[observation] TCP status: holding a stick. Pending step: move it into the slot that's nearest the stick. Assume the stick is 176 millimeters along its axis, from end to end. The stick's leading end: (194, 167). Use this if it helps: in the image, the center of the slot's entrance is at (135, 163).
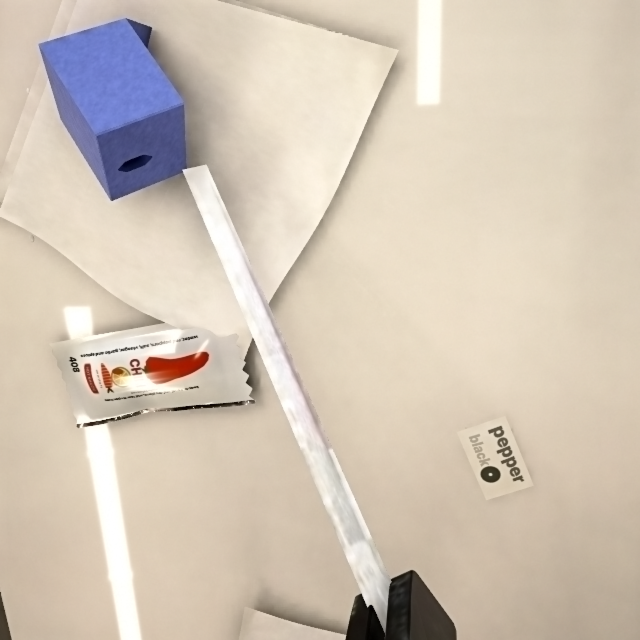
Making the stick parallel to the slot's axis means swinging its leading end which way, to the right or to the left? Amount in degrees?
left, 9 degrees
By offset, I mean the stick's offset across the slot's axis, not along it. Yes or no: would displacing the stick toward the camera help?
Yes
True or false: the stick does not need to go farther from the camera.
True
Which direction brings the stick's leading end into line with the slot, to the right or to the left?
left
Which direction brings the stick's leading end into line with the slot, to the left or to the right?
left
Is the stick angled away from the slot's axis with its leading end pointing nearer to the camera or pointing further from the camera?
further
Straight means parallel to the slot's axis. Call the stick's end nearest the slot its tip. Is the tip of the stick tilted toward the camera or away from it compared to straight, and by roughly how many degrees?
Away from the camera, 5°
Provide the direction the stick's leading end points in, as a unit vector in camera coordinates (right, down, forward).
[-0.40, -0.84, 0.36]
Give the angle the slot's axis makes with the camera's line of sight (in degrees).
54 degrees
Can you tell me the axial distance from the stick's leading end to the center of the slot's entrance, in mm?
11 mm
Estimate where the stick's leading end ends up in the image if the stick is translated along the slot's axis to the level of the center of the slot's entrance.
(178, 143)
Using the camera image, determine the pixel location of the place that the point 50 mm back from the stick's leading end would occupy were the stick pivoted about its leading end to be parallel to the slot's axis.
(271, 281)
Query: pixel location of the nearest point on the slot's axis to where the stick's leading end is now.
(151, 187)
